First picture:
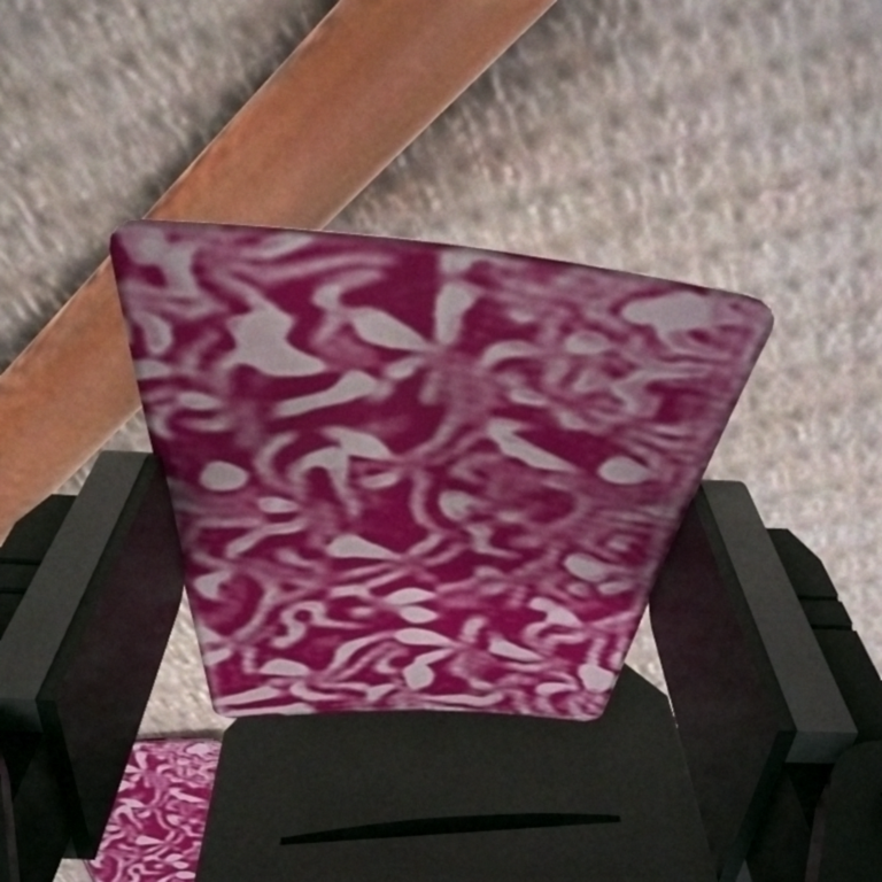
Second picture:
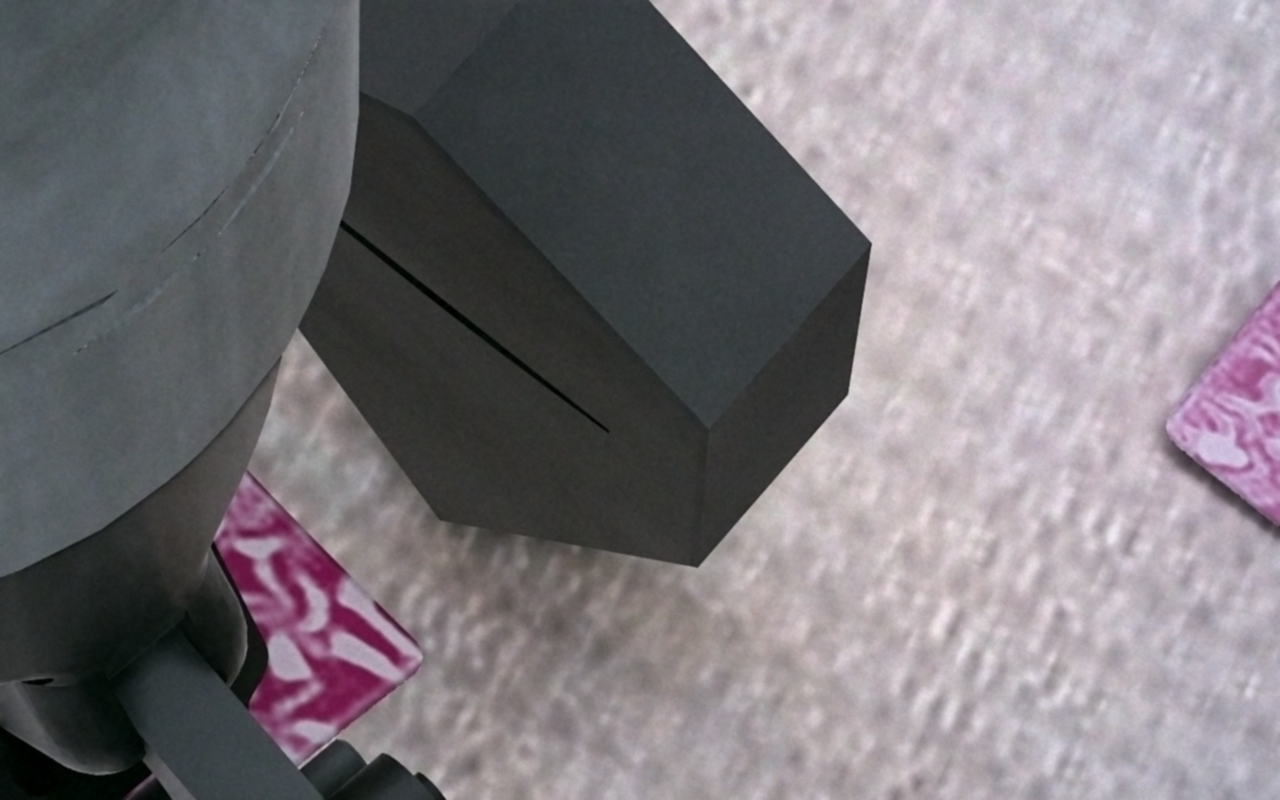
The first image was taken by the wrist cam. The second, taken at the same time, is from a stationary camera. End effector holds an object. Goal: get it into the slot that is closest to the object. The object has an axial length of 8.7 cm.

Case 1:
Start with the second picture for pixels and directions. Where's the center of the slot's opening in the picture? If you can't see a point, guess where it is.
(422, 287)

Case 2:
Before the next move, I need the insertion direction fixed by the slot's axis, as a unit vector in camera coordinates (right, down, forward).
[0.64, -0.72, 0.28]

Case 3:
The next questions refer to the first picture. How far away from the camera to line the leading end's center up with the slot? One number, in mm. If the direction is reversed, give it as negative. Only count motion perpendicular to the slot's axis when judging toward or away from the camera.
2.6

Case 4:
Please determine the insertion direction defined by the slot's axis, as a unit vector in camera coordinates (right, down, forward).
[0.08, 0.84, 0.54]

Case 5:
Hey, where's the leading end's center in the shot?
(411, 715)

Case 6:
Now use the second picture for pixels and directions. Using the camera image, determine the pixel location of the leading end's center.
(269, 485)

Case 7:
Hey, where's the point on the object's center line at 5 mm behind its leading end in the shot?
(238, 508)

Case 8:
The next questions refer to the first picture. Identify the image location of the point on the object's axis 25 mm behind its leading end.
(416, 628)

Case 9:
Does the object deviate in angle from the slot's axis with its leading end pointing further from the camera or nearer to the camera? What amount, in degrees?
15 deg further

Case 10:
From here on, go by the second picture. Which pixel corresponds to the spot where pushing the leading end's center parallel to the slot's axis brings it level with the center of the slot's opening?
(442, 295)

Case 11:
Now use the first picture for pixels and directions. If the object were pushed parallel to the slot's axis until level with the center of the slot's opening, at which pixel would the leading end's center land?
(430, 841)

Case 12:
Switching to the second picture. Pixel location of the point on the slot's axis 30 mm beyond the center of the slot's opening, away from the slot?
(258, 466)

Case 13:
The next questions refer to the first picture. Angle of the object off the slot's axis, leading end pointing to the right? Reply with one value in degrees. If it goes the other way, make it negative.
-6

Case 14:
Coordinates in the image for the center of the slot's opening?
(449, 825)

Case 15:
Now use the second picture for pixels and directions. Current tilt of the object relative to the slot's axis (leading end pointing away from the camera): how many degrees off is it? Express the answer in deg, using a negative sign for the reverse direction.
12
